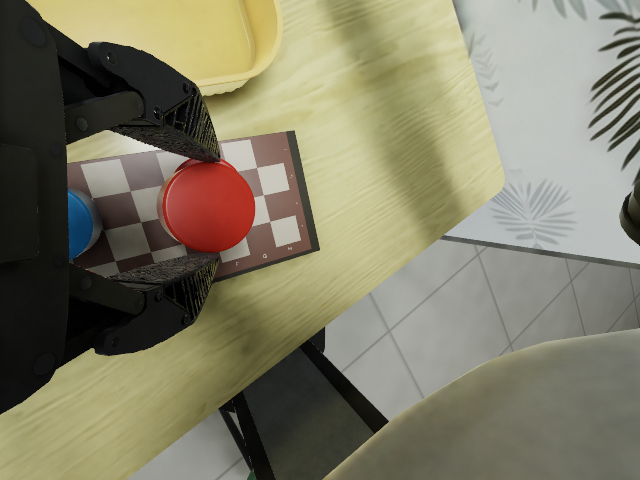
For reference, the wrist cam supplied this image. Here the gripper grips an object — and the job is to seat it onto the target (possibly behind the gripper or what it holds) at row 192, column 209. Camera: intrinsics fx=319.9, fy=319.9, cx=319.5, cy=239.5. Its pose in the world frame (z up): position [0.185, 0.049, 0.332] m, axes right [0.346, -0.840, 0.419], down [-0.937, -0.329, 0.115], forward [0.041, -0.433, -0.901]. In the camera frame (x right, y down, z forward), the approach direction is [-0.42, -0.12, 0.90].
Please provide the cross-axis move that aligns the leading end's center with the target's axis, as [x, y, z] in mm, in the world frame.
[13.3, -3.9, 0.0]
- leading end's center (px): (199, 207)
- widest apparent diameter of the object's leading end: 82 px
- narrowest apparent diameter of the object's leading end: 77 px
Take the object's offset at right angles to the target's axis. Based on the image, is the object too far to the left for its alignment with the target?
Yes
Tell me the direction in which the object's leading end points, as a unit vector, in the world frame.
[-0.06, 0.12, -0.99]
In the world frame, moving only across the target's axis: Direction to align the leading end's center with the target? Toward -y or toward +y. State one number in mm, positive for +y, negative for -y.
-3.9
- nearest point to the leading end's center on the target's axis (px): (212, 191)
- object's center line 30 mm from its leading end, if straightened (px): (203, 208)
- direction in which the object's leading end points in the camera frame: [-0.54, -0.10, 0.84]
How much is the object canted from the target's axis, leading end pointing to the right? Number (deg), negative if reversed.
-8
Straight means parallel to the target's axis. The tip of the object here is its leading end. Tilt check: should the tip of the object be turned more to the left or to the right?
right
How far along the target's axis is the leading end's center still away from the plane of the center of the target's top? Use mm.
Unclear from nearly end-on: probably 0 to 23 mm. A side view would settle it.
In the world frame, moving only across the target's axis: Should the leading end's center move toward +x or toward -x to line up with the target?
+x
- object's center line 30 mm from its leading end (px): (210, 207)
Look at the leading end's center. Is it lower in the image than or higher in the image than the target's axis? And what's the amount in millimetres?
lower, 10.8 mm
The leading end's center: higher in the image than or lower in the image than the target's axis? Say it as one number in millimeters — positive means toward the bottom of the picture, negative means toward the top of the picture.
10.8
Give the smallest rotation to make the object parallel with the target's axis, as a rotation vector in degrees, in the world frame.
[-7, -3, 0]
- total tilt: 8°
